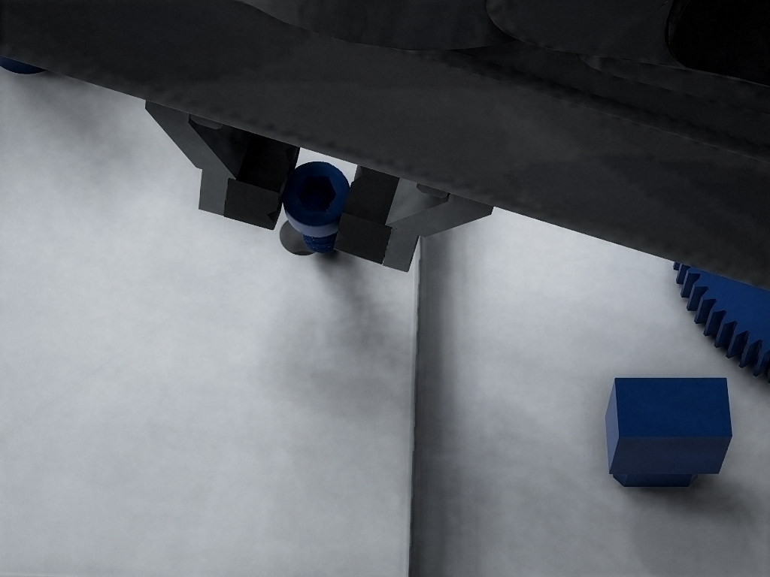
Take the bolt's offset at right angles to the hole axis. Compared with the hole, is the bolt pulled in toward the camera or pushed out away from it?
Pulled in
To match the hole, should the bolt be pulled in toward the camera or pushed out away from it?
Pushed out
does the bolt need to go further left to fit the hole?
yes
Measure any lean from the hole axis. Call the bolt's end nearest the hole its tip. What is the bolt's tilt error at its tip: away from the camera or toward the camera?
The tip is off by 16° away from the camera.
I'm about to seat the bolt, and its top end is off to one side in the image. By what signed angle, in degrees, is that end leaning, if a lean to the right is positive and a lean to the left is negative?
-3°
